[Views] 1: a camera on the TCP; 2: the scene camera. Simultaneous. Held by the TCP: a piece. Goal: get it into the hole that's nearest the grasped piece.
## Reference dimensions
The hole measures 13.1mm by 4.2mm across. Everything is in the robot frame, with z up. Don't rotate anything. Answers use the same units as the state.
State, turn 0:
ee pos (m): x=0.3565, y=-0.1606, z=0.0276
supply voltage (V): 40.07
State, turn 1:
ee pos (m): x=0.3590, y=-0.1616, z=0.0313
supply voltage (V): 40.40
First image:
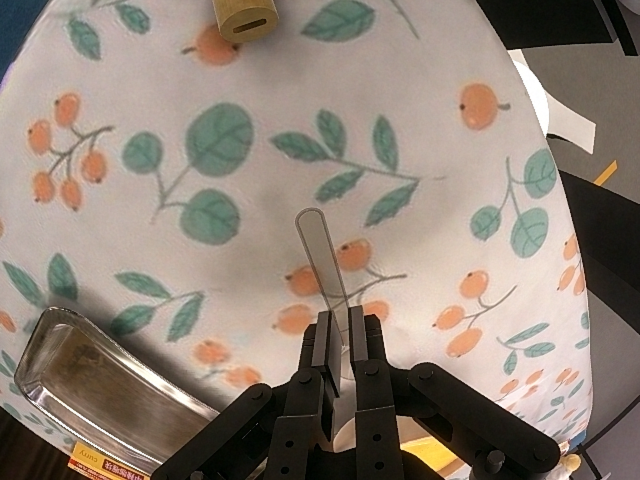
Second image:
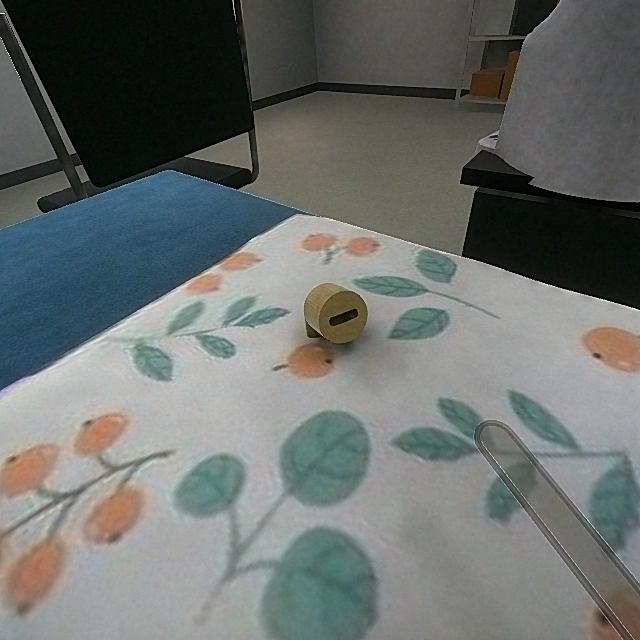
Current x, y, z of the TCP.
x=0.3590, y=-0.1616, z=0.0313

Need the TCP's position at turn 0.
x=0.3565, y=-0.1606, z=0.0276
